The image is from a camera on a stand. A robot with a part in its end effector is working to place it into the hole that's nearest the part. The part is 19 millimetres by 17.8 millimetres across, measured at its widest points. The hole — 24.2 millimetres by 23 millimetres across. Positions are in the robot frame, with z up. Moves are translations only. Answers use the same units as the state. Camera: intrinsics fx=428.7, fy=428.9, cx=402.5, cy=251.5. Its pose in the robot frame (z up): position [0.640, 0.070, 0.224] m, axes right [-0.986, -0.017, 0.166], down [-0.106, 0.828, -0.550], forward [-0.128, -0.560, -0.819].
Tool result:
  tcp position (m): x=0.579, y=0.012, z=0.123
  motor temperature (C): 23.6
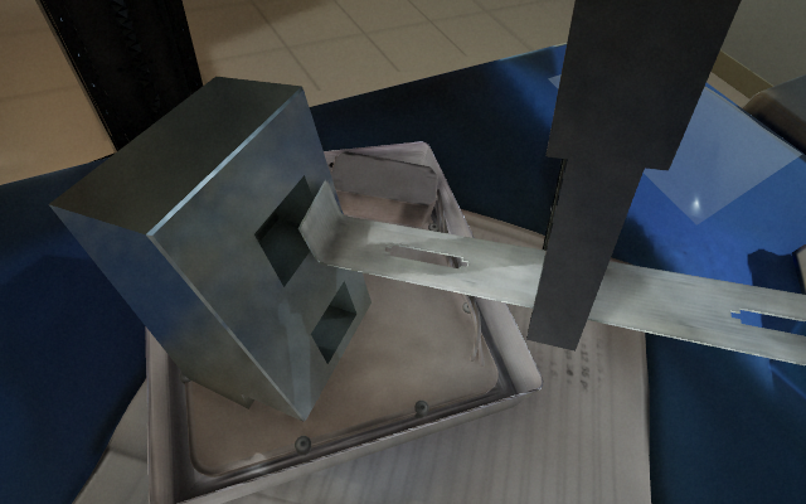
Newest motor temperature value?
23.6 C
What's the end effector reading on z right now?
0.123
